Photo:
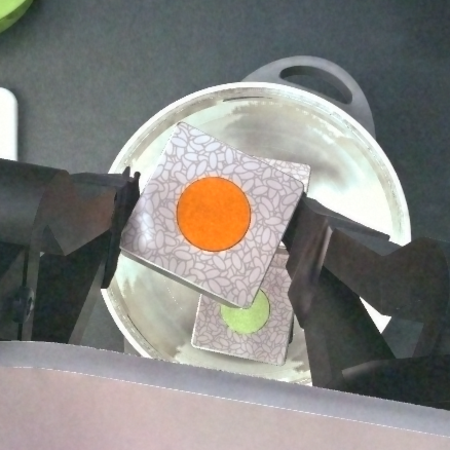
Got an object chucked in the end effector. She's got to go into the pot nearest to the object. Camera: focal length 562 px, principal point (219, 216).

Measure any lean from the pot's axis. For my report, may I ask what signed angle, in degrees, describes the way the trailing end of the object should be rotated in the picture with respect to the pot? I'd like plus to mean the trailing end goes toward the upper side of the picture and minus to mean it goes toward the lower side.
-2°

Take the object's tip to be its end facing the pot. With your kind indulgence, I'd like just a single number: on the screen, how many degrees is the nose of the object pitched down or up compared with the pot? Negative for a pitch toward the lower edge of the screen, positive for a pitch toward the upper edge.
-2°

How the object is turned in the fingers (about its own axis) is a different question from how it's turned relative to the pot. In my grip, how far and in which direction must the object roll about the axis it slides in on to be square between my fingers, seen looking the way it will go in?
15° counterclockwise

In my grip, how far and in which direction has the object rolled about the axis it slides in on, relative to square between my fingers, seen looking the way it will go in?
15° clockwise

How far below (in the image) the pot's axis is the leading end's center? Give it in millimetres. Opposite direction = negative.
-0.5

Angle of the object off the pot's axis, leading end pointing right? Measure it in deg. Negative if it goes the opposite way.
-13
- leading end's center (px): (203, 225)
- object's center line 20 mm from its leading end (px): (212, 216)
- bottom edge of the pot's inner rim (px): (248, 394)
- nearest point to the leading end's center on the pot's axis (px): (241, 226)
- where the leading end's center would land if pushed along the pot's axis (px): (218, 235)
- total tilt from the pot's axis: 13°
